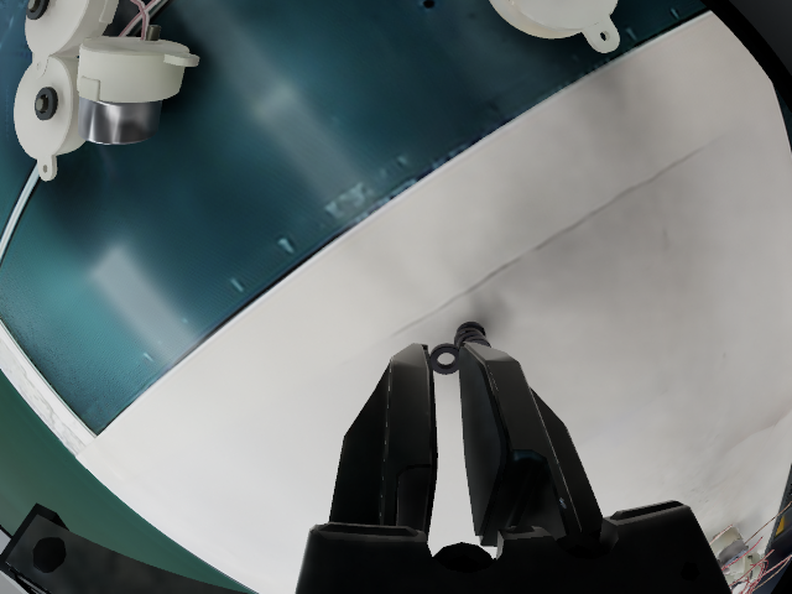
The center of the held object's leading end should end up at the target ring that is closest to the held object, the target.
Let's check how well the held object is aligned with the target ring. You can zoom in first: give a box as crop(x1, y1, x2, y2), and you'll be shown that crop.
crop(370, 250, 540, 420)
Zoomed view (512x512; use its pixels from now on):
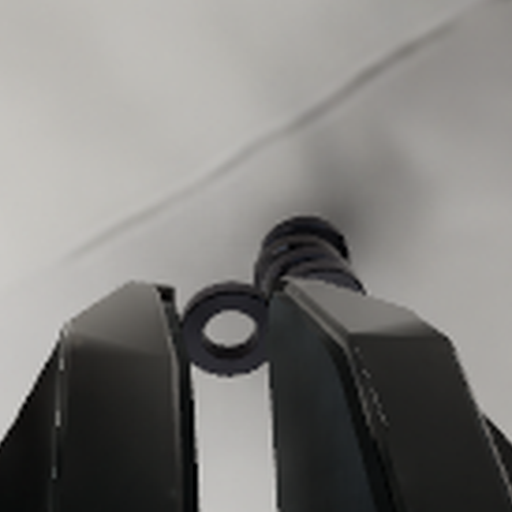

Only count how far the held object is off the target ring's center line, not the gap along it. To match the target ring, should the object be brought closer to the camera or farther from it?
Farther

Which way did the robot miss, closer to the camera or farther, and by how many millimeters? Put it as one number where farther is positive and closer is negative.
-4.3 mm

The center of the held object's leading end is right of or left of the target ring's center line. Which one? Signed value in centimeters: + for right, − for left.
-0.89

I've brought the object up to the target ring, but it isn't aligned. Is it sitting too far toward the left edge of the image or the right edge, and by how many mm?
The left edge, 8.9 mm

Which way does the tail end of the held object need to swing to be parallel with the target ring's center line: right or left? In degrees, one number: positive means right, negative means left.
+1
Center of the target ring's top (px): (321, 310)
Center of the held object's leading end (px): (229, 323)
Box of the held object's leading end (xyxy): [178, 279, 279, 365]
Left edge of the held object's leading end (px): (179, 333)
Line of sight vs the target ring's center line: 34°
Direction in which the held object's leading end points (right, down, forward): [0.04, -0.40, 0.92]
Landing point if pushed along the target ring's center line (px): (224, 293)
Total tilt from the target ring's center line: 1°
